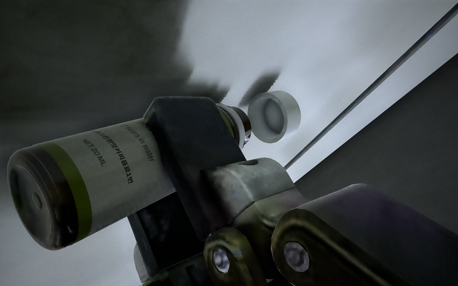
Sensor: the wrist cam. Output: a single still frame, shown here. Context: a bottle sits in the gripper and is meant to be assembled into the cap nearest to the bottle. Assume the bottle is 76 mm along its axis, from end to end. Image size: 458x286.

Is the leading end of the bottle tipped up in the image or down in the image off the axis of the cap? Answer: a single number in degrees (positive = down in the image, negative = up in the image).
-3
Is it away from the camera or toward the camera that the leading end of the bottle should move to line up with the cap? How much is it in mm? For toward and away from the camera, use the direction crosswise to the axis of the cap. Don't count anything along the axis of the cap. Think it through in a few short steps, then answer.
Leading end at [234, 126], cap at [266, 118]
Gap along the axis ≈ 16.2 mm
Pushed straight in, it lands at [260, 119]
Its miss has a component of 5.6 px away from the camera
Scale that way ≈ 1.79 px/mm
Offset = 5.6 / 1.79 = 3.1 mm
So: 3.1 mm toward
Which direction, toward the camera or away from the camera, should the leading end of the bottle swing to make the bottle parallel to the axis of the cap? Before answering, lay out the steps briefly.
If it were straight, the bottle would be seen about 46° from end-on
It's seen about 38° from end-on
Its back end leans 46 - 38 = 8° toward the camera, so its leading end points away from the camera
So: toward
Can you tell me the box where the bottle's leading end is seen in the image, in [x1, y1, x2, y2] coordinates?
[218, 106, 251, 146]
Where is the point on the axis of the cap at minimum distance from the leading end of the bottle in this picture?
[239, 125]
